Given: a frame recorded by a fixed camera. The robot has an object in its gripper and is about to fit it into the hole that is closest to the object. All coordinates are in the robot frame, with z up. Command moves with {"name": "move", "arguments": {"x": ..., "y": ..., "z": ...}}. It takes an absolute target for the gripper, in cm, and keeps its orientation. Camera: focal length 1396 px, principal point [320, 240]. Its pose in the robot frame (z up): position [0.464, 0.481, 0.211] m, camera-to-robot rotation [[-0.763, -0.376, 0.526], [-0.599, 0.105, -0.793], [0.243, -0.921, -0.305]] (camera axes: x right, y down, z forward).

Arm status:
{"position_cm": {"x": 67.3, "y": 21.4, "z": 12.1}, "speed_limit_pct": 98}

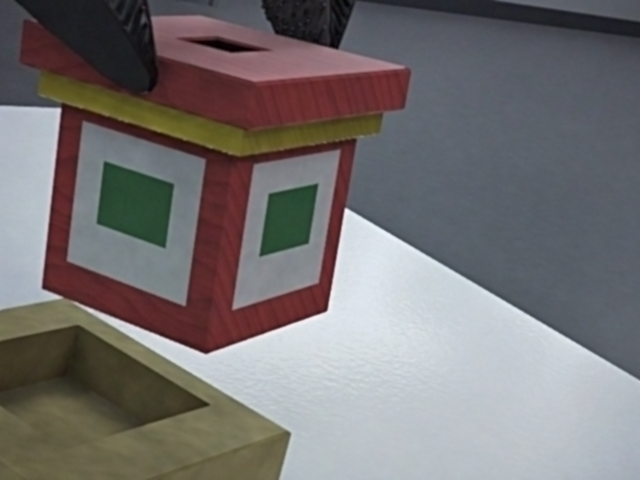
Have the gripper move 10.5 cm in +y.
{"name": "move", "arguments": {"x": 67.3, "y": 31.9, "z": 12.1}}
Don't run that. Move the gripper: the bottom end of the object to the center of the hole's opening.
{"name": "move", "arguments": {"x": 70.2, "y": 21.9, "z": 8.5}}
